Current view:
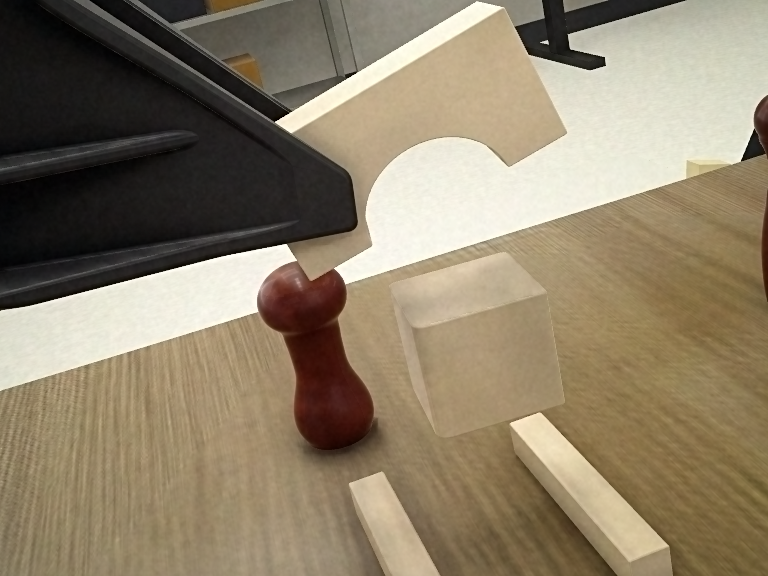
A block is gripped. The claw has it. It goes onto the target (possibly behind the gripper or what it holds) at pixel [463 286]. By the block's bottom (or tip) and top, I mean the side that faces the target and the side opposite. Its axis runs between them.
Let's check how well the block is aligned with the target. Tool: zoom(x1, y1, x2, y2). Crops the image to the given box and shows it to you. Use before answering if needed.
zoom(230, 0, 670, 440)
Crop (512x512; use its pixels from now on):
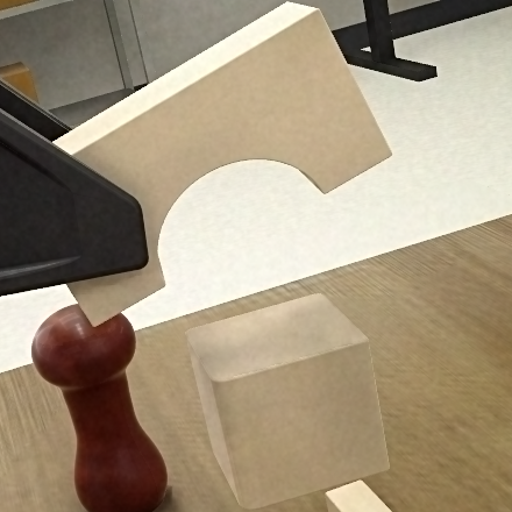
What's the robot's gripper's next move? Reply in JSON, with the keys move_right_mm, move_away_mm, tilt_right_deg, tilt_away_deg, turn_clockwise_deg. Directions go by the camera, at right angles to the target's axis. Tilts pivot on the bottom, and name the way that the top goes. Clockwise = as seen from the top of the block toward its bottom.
{"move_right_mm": 3.2, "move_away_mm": -2.8, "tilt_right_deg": 17, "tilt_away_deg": -2, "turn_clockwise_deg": -5}
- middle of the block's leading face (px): (231, 224)
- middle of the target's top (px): (271, 333)
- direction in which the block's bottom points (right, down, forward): [0.50, 0.81, 0.32]
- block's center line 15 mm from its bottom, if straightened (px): (215, 149)
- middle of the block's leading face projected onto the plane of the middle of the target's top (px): (254, 331)
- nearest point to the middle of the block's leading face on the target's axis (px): (248, 225)
